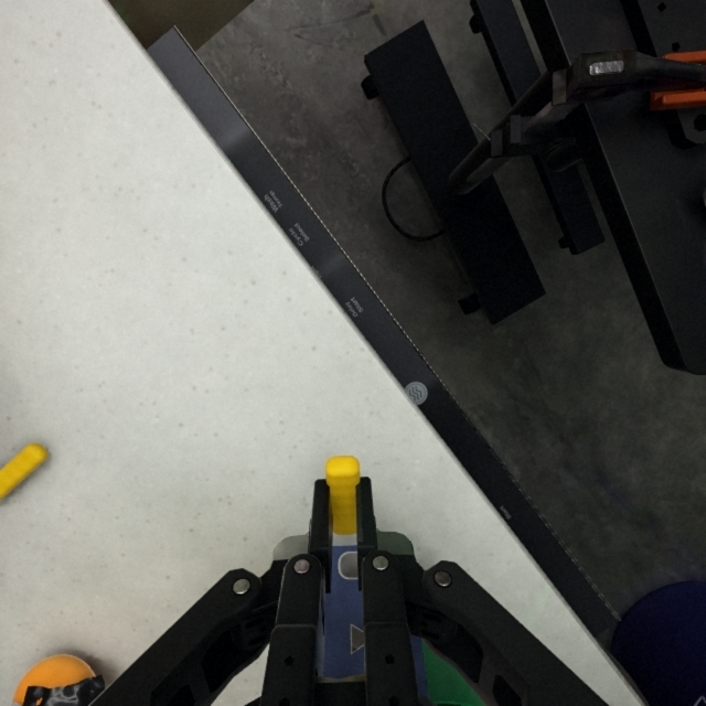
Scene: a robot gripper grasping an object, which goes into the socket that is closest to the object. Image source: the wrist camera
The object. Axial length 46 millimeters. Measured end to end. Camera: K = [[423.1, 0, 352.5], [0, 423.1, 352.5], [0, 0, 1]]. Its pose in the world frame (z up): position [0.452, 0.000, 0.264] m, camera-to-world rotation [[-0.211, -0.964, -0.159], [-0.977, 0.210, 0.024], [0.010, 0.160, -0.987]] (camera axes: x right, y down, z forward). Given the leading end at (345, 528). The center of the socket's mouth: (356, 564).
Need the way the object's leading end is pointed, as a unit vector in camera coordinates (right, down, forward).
[0.02, 0.81, 0.58]

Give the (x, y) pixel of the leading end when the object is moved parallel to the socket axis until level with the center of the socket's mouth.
(347, 573)

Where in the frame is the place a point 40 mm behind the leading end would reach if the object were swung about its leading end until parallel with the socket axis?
(343, 473)

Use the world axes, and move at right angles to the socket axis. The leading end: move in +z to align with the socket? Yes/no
No

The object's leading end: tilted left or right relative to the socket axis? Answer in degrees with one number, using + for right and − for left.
0

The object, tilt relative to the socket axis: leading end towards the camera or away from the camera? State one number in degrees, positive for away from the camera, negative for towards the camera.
-2

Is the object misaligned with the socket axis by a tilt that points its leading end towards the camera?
Yes

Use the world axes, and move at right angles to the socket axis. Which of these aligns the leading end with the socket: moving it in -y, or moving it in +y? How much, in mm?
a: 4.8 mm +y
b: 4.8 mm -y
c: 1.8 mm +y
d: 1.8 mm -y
b

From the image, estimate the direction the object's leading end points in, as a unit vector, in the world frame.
[-0.88, 0.17, -0.45]

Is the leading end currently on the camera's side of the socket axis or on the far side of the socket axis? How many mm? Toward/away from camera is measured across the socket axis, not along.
Camera's side, 4.0 mm

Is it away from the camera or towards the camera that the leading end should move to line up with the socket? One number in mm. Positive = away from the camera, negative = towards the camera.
4.0

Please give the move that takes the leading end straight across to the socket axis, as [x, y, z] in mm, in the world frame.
[1.1, -4.8, -3.6]
